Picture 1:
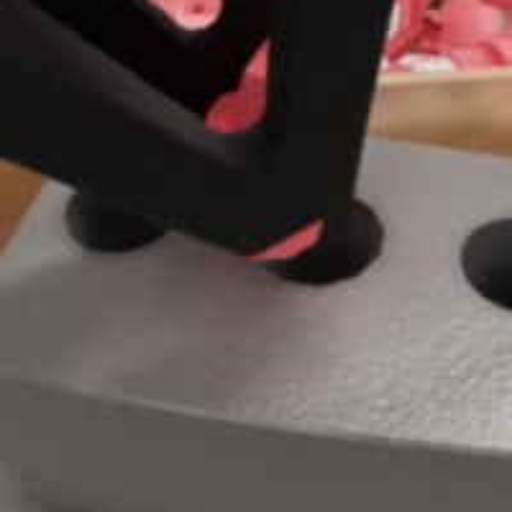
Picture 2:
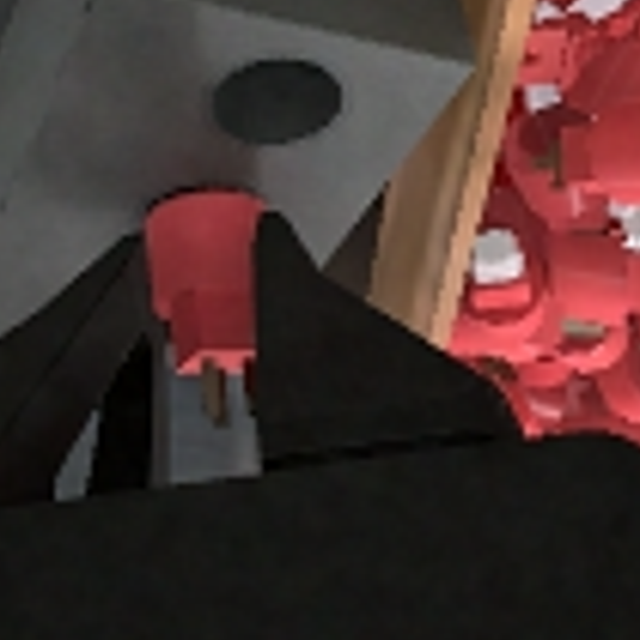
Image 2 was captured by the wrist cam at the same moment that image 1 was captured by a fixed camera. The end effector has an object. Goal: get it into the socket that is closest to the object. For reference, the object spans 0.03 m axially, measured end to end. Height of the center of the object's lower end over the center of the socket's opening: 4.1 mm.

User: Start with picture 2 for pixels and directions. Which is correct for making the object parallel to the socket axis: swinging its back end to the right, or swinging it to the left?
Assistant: left
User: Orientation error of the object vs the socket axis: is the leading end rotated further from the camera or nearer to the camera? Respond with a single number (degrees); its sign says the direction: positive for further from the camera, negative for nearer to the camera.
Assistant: -15
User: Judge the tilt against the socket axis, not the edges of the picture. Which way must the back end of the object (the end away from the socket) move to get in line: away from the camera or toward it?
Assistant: Toward it
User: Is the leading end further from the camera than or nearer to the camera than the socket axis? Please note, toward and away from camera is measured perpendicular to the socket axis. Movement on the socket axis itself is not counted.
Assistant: nearer
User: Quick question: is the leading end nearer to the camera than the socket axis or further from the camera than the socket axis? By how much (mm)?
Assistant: 8.0 mm nearer
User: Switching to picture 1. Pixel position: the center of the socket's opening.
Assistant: [316, 234]
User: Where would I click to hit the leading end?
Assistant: [254, 216]
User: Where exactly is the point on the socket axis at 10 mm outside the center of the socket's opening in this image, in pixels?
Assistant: [316, 175]
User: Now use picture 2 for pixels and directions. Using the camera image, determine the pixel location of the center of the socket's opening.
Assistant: [202, 221]
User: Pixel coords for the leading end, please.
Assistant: [205, 211]
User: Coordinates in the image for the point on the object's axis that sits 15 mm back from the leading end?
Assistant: [217, 314]
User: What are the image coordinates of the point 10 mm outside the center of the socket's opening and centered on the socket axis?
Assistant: [206, 278]
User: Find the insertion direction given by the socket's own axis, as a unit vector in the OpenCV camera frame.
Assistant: [-0.06, -0.73, 0.68]
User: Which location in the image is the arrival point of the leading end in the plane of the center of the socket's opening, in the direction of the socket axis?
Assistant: [204, 188]
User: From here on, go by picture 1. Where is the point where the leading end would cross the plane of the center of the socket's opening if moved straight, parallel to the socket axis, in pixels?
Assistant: [256, 239]
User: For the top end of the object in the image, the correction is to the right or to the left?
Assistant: left
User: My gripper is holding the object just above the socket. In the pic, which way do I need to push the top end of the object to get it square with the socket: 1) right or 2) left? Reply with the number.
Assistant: 2
